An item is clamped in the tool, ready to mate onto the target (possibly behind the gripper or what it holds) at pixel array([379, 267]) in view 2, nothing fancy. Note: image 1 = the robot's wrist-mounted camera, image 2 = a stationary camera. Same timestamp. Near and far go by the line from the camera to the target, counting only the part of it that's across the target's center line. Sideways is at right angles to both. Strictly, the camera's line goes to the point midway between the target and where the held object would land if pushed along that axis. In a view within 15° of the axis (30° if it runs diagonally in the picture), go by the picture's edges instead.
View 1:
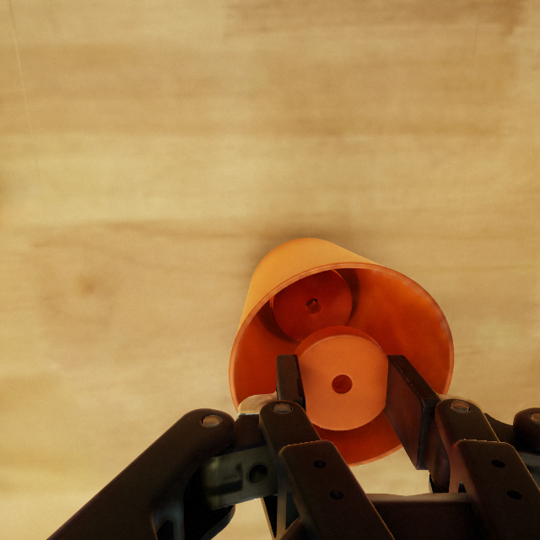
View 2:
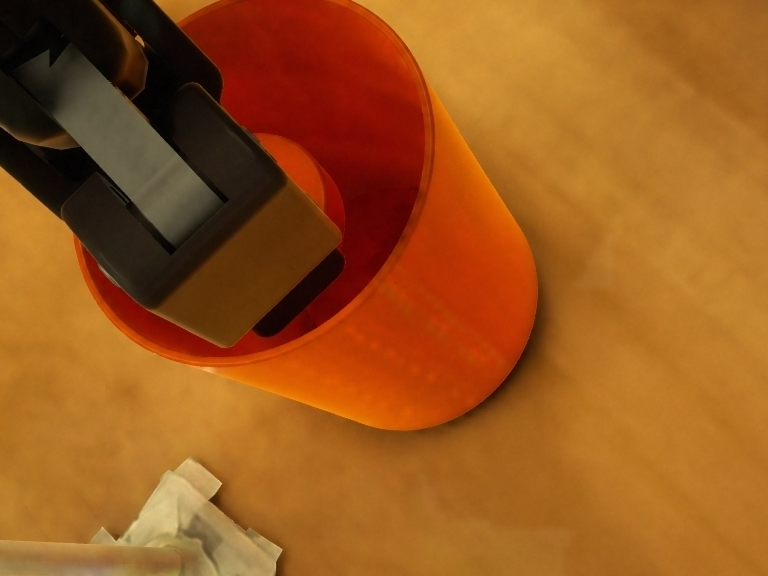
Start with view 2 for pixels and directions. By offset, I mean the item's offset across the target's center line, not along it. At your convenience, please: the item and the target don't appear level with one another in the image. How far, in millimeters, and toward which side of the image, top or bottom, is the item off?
Toward the bottom, 10.3 mm

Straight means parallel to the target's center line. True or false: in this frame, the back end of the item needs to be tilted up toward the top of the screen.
False

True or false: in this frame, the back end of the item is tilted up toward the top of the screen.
True

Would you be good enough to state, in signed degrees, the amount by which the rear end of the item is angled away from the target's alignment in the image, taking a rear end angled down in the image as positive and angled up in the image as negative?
-5°
